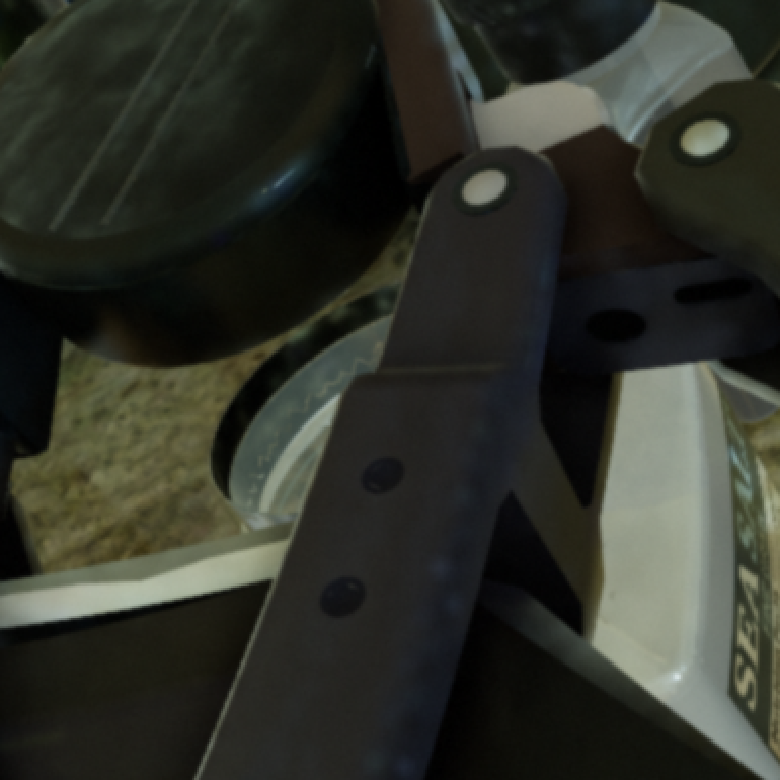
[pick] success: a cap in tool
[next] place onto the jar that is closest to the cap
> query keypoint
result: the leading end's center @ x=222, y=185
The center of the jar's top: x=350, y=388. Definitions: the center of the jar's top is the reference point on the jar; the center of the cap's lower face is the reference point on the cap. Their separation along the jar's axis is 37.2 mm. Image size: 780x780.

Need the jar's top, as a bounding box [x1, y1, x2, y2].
[201, 271, 509, 521]
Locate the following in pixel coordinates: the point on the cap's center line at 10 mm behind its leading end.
x=185, y=133
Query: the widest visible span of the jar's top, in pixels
354
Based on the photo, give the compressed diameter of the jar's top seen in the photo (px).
182
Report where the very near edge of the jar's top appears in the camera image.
x=413, y=471
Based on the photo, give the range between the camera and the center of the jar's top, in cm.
16.2 cm
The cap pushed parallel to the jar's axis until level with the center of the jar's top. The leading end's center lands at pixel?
x=372, y=388
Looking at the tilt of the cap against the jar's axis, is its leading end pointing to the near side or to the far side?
Far side
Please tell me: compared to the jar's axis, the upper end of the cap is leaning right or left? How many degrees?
0°
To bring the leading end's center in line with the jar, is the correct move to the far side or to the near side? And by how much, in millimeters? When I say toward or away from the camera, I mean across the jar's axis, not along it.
3.4 mm to the far side
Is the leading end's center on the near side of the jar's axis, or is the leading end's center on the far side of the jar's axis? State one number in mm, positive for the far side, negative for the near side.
-3.4
